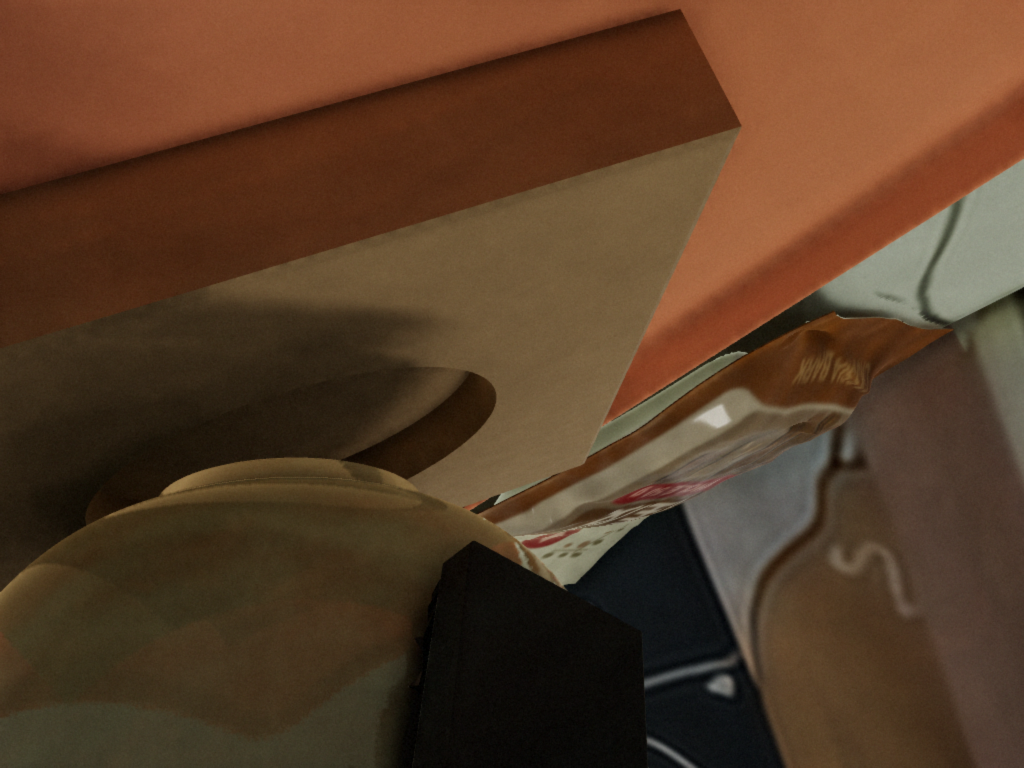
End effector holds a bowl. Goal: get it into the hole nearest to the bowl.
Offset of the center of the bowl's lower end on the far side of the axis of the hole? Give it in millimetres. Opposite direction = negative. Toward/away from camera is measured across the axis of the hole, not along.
-2
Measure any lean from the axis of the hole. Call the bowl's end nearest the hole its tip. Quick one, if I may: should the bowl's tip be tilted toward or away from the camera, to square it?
Toward
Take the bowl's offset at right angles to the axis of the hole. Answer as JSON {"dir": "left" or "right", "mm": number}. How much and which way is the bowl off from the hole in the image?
{"dir": "left", "mm": 4}
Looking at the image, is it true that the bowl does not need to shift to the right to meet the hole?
No
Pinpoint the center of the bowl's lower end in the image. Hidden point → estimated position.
(292, 505)
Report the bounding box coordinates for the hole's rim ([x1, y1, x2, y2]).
[85, 367, 496, 548]
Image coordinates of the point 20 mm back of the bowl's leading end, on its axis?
(291, 616)
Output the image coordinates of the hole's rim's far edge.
(317, 517)
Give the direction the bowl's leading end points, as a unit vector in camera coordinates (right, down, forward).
[-0.09, -0.90, 0.44]
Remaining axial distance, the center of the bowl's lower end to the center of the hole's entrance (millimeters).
7 mm
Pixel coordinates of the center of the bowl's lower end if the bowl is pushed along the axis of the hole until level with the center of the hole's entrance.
(280, 469)
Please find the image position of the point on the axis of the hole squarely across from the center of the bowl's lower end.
(314, 500)
